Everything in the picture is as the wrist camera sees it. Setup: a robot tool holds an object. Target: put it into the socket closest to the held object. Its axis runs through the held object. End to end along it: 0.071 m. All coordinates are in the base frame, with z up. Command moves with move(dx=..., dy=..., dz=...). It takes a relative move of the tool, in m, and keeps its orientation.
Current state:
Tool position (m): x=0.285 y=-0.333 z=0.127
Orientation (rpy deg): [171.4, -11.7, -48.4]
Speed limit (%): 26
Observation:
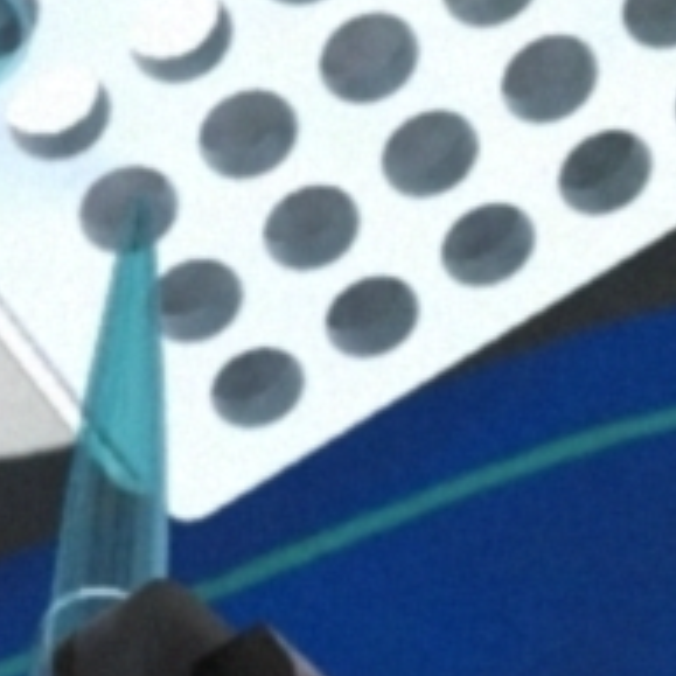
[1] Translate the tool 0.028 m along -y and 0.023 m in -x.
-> move(dx=-0.023, dy=-0.028, dz=0.000)
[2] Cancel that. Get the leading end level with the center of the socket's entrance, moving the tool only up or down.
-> move(dx=0.000, dy=0.000, dz=-0.001)
